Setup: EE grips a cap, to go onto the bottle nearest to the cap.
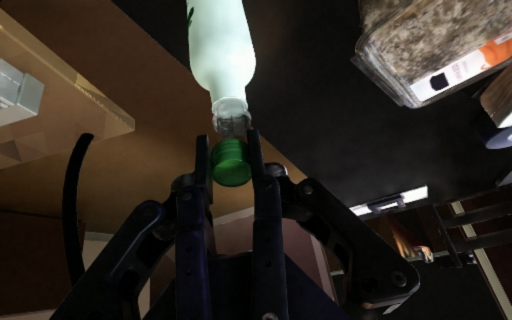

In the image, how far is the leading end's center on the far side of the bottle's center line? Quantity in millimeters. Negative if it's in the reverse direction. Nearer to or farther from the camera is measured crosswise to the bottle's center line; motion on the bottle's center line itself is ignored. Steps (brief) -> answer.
Leading end at (231, 153), bottle at (235, 143)
Gap along the axis ≈ 6.9 mm
Pushed straight on, it lands at (230, 143)
Its miss has a component of 0.0 px away from the camera
Scale that way ≈ 0.8 px/mm
Offset = 0.0 / 0.8 = 0.0 mm
So: 0.0
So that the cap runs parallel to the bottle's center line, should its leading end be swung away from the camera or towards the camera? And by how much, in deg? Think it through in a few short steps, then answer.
Leading end at (231, 153)
10 mm back along its center line: (232, 165)
If it were straight, that would be at (233, 167)
The difference has a component of 2.1 px towards the camera
At about 0.72 px/mm, that's 2.1 / 0.72 = 2.9 mm
Its tail end leans asin(2.9 / 10) = 17° that way, so its leading end points away from the camera
So: 17° towards
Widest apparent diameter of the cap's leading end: 41 px
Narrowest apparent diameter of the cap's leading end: 29 px
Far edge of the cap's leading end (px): (233, 167)
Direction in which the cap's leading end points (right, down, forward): [-0.10, -0.72, 0.68]
